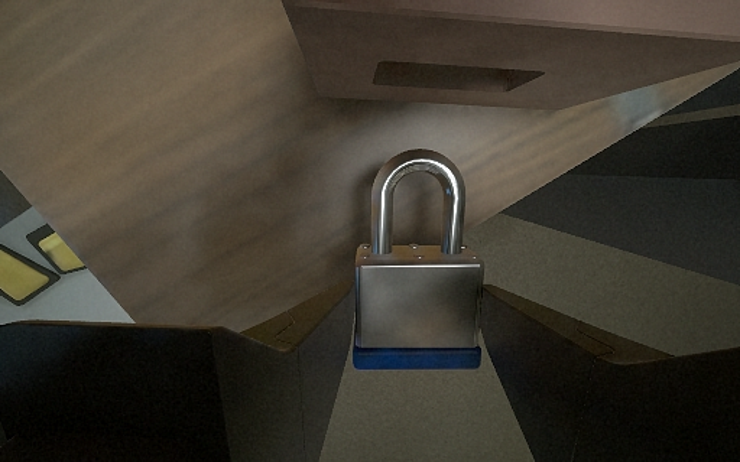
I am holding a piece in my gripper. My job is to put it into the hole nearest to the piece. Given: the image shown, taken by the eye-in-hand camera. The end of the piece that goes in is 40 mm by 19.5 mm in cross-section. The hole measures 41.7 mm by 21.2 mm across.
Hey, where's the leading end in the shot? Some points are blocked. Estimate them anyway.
(420, 148)

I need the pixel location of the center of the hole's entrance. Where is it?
(451, 78)

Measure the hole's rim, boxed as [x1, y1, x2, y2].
[371, 60, 549, 92]

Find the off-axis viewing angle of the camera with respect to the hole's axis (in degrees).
75

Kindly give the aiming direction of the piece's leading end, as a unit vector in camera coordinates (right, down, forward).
[0.00, -0.98, -0.21]

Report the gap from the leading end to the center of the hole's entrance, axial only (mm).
18.1

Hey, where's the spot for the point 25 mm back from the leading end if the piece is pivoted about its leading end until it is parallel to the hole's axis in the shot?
(414, 227)

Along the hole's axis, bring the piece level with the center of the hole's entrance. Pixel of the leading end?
(424, 85)

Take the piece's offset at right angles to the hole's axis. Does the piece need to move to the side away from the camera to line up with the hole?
No

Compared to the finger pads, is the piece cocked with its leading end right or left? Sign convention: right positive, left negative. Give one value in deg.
0

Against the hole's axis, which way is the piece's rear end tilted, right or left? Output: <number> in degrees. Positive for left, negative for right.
-2

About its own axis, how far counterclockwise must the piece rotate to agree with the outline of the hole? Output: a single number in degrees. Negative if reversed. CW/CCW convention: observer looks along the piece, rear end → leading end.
-4

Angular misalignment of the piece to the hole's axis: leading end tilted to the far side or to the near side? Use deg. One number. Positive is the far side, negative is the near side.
-1

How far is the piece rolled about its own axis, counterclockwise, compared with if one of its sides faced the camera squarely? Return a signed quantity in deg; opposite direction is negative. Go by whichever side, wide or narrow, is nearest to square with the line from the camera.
-10

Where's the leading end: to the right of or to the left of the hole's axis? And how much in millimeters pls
7.2 mm left

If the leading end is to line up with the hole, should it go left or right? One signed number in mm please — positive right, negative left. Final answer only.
7.2
